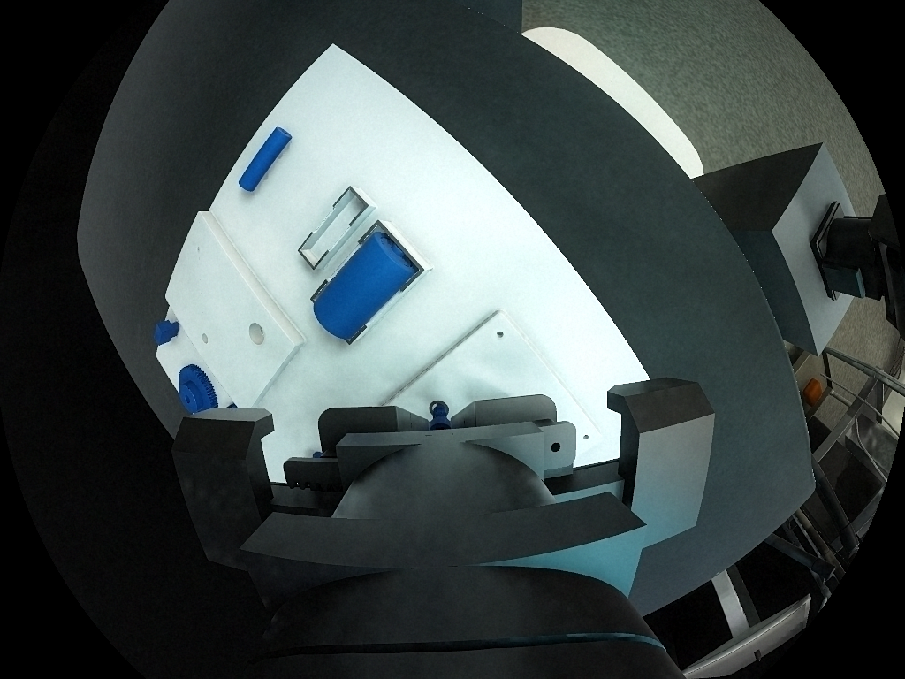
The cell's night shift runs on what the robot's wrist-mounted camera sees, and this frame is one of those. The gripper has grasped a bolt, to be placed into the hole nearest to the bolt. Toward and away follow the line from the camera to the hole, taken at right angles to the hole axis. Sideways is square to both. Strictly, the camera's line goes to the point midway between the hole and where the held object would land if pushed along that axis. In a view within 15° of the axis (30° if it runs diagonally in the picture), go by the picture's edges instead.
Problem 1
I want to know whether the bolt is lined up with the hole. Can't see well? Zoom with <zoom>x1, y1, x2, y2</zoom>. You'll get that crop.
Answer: <zoom>400, 350, 500, 450</zoom>
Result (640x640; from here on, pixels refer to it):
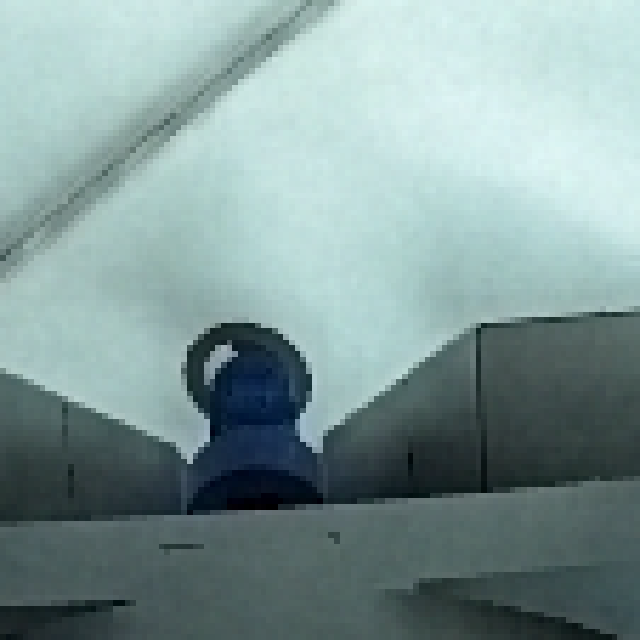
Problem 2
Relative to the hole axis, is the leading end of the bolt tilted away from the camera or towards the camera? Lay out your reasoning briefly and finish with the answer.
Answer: Leading end at (252, 390)
20 mm back along its center line: (256, 486)
If it were straight, that would be at (204, 500)
The difference has a component of 29.5 px towards the camera
At about 9.28 px/mm, that's 29.5 / 9.28 = 3.2 mm
Its tail end leans asin(3.2 / 20) = 9° that way, so its leading end points away from the camera
Answer: Away
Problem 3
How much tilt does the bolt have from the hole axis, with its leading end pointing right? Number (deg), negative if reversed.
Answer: -10
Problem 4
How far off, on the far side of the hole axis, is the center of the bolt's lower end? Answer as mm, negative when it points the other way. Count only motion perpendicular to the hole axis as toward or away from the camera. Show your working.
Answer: Leading end at (252, 390), hole at (246, 379)
Gap along the axis ≈ 7.3 mm
Pushed straight in, it lands at (267, 354)
Its miss has a component of 31.0 px towards the camera
Scale that way ≈ 8.51 px/mm
Offset = 31.0 / 8.51 = 3.6 mm
Answer: -3.6
